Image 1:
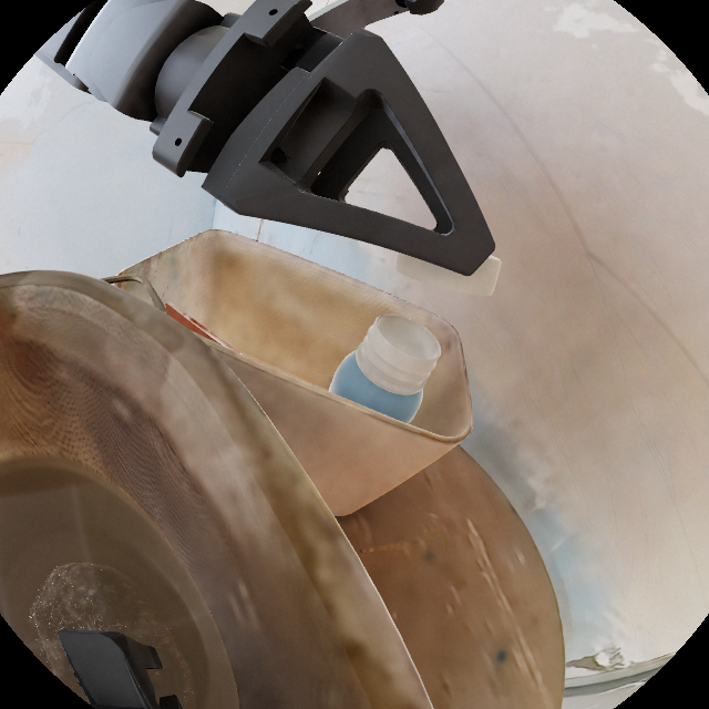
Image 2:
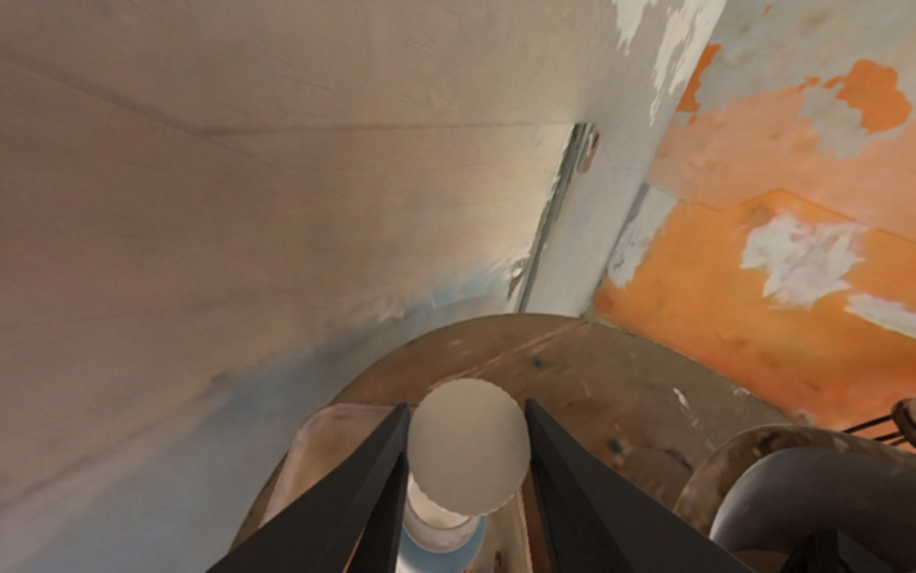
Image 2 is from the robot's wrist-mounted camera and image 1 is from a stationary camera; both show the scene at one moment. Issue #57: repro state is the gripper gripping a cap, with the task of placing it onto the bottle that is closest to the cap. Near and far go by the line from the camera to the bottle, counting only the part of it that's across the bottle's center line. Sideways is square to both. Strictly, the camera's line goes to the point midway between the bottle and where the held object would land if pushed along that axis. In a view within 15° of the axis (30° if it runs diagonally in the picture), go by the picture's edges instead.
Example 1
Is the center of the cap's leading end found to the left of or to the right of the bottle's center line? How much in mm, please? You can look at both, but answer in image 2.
5.6 mm right
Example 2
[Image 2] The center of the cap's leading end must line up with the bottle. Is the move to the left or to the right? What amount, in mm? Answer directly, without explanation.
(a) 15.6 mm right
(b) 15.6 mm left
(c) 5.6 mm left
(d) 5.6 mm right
c
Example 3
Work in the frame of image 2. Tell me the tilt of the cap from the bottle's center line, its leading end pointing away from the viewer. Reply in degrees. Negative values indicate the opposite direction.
15.3
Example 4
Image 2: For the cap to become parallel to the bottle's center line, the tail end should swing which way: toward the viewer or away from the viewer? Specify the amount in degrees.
15.3° away
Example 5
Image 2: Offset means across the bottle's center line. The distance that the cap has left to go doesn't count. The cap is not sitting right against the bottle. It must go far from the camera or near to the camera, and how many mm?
Near to the camera, by 1.5 mm.
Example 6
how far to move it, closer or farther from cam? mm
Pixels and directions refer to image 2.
closer, 1.5 mm
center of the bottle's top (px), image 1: [409, 334]
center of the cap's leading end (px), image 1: [444, 278]
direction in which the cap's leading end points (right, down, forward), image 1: [-0.15, 0.88, 0.45]
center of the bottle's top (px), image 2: [445, 482]
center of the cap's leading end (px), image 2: [468, 446]
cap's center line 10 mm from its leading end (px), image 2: [468, 440]
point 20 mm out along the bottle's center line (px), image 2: [449, 461]
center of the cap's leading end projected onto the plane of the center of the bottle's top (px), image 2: [458, 482]
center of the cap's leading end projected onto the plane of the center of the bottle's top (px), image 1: [408, 341]
